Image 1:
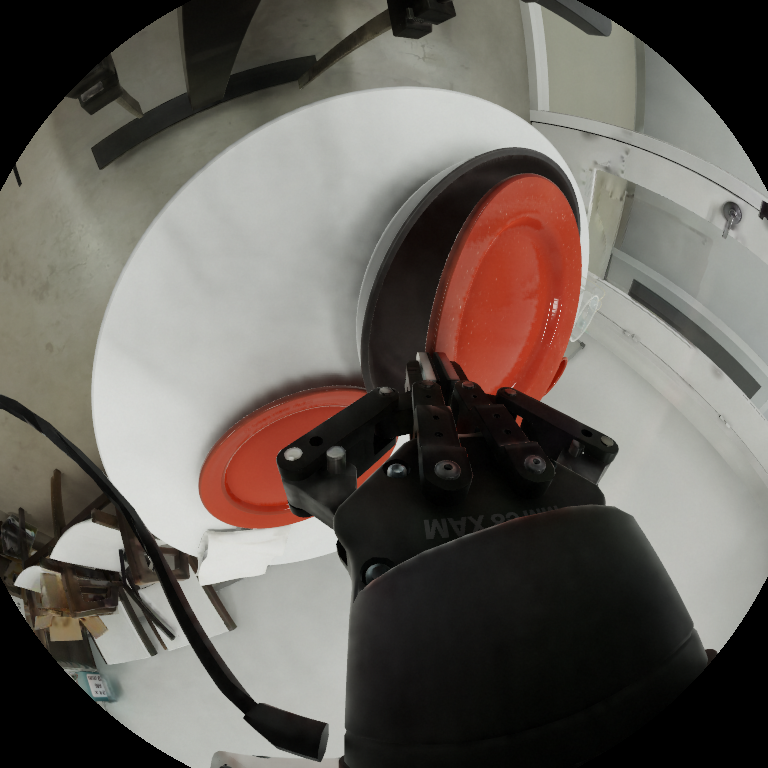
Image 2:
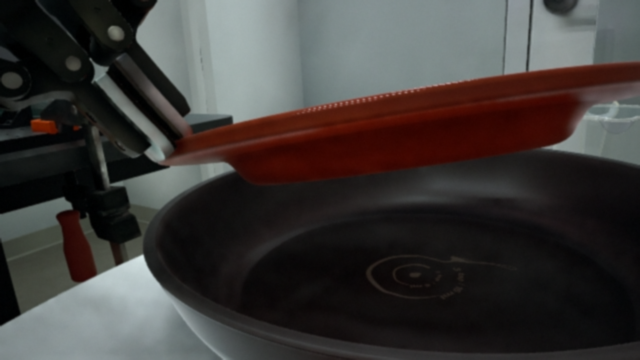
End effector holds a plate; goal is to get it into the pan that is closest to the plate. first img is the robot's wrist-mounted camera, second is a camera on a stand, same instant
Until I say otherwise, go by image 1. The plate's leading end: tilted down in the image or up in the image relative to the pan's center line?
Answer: Down
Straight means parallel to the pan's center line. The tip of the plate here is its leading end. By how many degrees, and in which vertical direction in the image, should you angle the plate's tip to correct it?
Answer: 13° up
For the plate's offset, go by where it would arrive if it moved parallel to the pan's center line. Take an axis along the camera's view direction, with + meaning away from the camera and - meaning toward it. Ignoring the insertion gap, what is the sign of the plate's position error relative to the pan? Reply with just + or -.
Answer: -
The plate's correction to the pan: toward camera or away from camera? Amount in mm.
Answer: Away from camera, 14.7 mm.
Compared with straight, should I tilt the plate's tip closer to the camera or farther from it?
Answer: Closer to the camera.
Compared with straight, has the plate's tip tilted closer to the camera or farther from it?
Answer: Farther from the camera.
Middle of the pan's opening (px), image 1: (502, 310)
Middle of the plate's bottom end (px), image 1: (510, 319)
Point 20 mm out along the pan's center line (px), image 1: (517, 320)
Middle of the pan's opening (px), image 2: (421, 193)
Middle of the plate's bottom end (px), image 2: (399, 164)
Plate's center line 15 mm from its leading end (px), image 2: (396, 138)
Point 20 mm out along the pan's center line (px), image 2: (421, 161)
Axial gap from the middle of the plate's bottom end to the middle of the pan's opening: 20.3 mm
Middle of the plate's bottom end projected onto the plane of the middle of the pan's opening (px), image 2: (400, 198)
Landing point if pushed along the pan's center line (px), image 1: (494, 308)
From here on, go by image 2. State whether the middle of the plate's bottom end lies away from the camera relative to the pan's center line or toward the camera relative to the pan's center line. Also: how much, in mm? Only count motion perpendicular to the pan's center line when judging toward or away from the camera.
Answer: 8.7 mm toward
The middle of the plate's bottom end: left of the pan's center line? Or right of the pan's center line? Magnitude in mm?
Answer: 12.2 mm left
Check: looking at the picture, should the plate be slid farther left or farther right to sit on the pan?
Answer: Farther right
